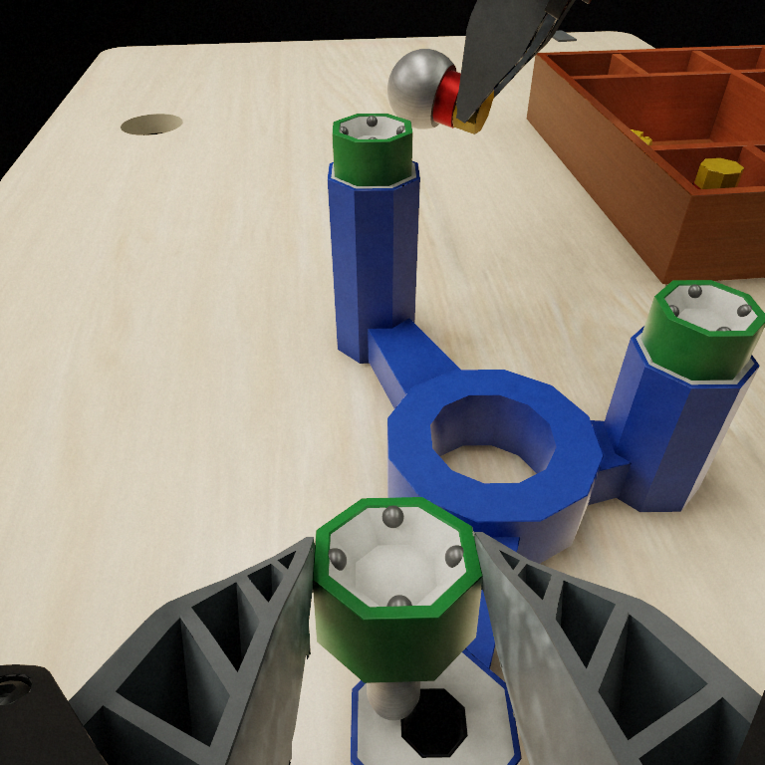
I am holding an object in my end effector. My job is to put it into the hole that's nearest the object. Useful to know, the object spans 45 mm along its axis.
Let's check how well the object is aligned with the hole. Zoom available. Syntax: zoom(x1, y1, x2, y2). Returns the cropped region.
zoom(260, 525, 500, 765)
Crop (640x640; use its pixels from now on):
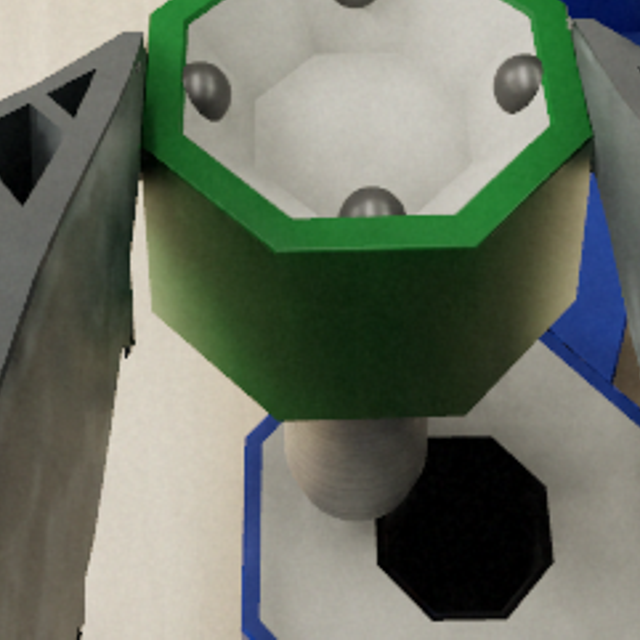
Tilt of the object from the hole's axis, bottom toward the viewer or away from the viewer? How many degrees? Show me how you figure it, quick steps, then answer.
Bottom at (355, 467)
30 mm back along its center line: (360, 218)
If it were straight, that would be at (359, 283)
The difference has a component of 68.8 px away from the viewer
At about 12.95 px/mm, that's 68.8 / 12.95 = 5.3 mm
Its tail end leans asin(5.3 / 30) = 10° that way, so its bottom points toward the viewer
Answer: 10° toward
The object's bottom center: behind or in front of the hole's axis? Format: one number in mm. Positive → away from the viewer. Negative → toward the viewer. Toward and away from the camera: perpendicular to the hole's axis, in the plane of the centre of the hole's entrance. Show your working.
Bottom at (355, 467), hole at (462, 525)
Gap along the axis ≈ 3.0 mm
Pushed straight in, it lands at (355, 482)
Its miss has a component of 30.4 px away from the viewer
Scale that way ≈ 12.6 px/mm
Offset = 30.4 / 12.6 = 2.4 mm
Answer: 2.4
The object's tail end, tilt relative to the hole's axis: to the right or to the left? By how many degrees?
1° left
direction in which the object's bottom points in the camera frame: [0.00, 0.86, 0.51]
